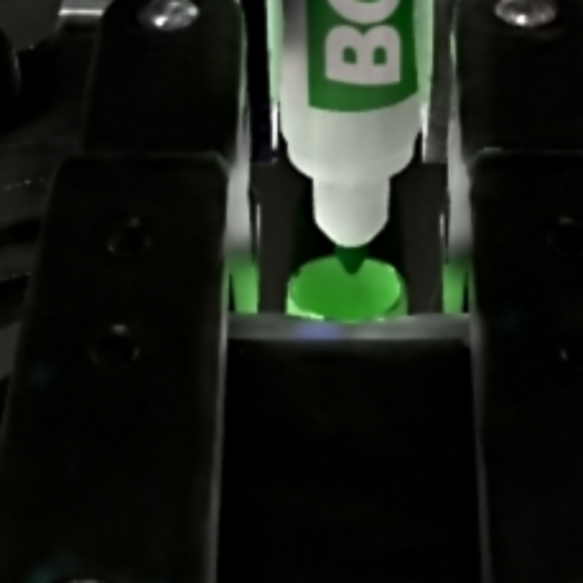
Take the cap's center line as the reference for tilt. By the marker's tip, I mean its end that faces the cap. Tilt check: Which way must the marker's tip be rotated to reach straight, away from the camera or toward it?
The tip must be rotated 2° toward the camera.
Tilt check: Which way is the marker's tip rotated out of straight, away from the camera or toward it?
The tip is rotated 2° away from the camera.
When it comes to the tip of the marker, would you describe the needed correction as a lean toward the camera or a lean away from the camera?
Toward
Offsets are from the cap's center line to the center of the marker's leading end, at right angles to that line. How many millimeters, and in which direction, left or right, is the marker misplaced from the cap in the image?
0.6 mm, right
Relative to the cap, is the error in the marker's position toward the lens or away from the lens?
Away from the lens
